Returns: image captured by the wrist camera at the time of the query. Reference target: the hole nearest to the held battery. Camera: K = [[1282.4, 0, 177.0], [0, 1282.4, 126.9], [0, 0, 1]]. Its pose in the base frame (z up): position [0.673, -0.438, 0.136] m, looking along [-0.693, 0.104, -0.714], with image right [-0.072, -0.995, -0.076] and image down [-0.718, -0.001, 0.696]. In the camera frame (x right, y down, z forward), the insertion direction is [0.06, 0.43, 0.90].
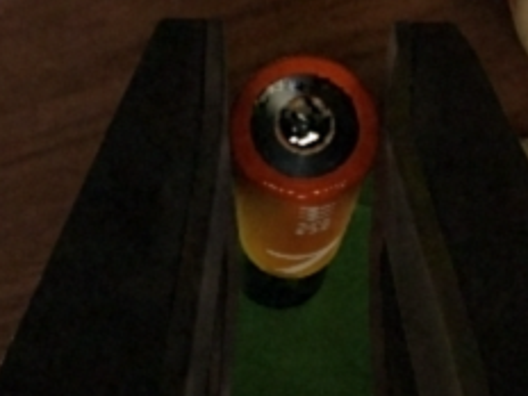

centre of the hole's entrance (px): [279, 262]
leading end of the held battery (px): [290, 227]
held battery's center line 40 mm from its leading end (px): [303, 134]
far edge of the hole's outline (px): [280, 217]
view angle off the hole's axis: 19°
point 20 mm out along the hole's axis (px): [280, 194]
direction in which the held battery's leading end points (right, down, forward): [0.06, 0.24, 0.97]
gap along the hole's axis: 18.4 mm
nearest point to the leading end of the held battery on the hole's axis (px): [280, 200]
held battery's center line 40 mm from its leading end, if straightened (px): [298, 25]
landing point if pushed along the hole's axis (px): [287, 286]

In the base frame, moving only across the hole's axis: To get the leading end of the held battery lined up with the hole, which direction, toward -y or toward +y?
+y

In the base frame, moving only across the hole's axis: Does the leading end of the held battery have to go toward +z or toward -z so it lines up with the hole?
-z

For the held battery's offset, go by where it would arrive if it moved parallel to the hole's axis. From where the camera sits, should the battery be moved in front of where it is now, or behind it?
behind

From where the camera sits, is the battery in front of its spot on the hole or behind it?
in front

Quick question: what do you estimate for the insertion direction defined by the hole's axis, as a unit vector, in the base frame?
[-0.94, 0.03, -0.35]

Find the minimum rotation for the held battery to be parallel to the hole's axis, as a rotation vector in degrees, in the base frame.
[0, 12, 1]

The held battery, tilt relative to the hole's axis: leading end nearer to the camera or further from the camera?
further

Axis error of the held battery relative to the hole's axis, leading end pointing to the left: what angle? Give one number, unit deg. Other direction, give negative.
+1

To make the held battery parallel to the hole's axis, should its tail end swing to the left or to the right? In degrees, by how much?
left, 1°
